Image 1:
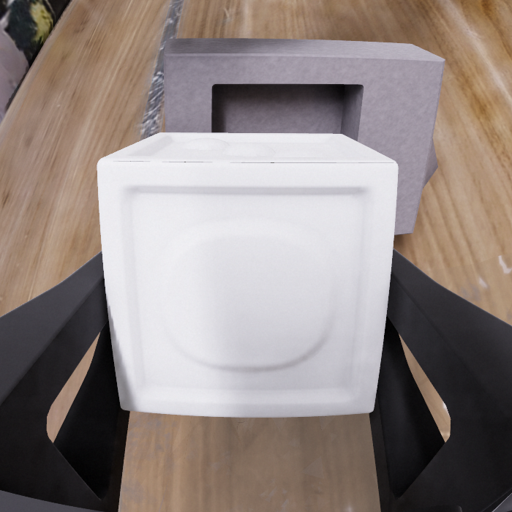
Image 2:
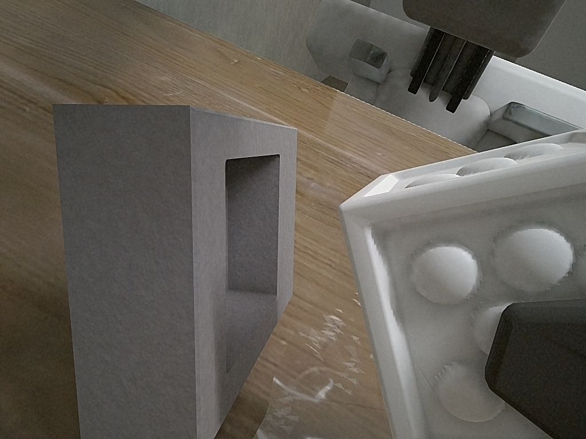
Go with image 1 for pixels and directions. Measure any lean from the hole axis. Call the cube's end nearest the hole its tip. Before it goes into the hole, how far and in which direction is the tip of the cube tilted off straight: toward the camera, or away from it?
18° away from the camera
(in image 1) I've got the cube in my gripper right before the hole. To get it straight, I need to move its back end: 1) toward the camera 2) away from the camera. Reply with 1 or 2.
2
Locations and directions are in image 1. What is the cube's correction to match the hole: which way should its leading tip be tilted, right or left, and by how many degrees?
Left, 2 degrees
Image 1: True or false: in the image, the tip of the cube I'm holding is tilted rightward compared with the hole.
True
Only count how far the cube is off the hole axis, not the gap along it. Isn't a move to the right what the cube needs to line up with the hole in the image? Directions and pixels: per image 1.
Yes
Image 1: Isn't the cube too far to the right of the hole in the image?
No
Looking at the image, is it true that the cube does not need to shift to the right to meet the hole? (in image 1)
No
